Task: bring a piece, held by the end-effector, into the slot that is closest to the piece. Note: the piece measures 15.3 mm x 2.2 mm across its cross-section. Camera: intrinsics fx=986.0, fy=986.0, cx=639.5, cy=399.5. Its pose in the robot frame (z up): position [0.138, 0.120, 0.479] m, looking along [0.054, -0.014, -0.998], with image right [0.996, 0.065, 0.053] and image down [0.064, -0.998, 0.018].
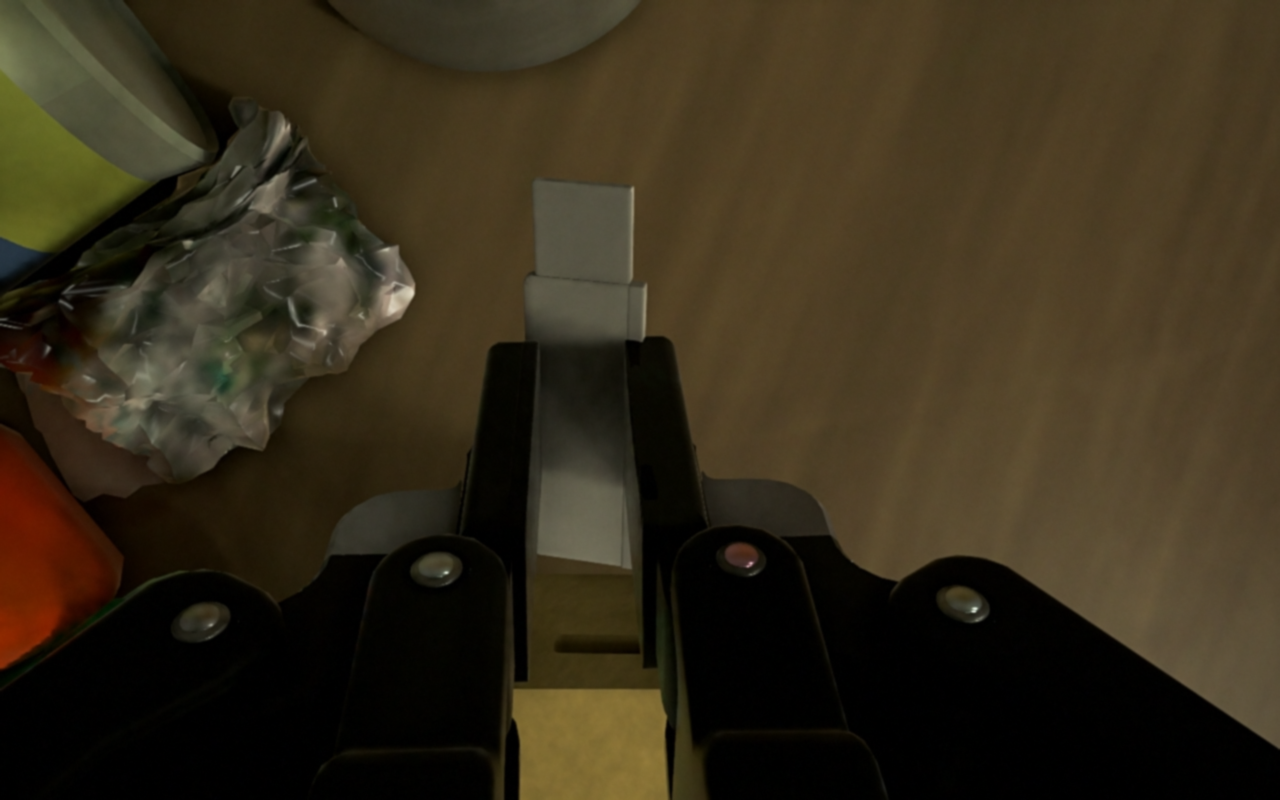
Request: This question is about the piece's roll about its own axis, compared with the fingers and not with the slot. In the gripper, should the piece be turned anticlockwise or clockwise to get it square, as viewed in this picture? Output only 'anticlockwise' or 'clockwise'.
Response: anticlockwise
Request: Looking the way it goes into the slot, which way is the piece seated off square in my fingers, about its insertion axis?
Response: Clockwise
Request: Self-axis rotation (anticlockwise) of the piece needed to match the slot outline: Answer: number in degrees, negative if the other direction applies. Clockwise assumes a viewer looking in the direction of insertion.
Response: 13.3
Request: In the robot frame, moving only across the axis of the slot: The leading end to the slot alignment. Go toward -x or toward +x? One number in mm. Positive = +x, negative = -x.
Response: 4
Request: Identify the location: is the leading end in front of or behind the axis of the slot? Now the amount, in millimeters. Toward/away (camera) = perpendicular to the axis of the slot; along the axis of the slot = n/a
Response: 0 mm
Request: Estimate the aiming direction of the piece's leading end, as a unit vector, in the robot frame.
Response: [0.05, -0.87, -0.49]
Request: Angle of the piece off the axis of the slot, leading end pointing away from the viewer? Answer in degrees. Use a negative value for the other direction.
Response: 0.6
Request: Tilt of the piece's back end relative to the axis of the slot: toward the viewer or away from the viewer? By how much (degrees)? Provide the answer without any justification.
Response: 0.6° toward
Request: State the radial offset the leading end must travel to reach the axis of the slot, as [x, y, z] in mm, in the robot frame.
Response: [4.3, 0.4, -0.3]
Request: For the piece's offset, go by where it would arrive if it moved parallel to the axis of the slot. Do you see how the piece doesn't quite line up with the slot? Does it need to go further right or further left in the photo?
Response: It needs to go further right.
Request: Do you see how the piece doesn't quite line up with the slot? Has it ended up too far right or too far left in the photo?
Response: It's ended up too far left.
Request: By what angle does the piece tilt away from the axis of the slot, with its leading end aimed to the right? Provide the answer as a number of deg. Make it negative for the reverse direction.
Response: 1.0
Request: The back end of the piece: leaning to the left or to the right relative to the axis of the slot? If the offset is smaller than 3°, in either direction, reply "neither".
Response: neither
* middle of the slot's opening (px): (610, 644)
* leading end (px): (584, 557)
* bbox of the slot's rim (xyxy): [553, 634, 667, 654]
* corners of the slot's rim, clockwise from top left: (554, 634), (666, 634), (667, 654), (553, 653)
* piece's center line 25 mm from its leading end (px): (584, 409)
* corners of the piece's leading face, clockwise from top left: (535, 545), (637, 560), (634, 570), (531, 555)
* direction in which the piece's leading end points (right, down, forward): [-0.03, 0.86, 0.51]
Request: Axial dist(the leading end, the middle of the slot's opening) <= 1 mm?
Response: no
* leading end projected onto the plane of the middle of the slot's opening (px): (582, 645)
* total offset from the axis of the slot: 4 mm
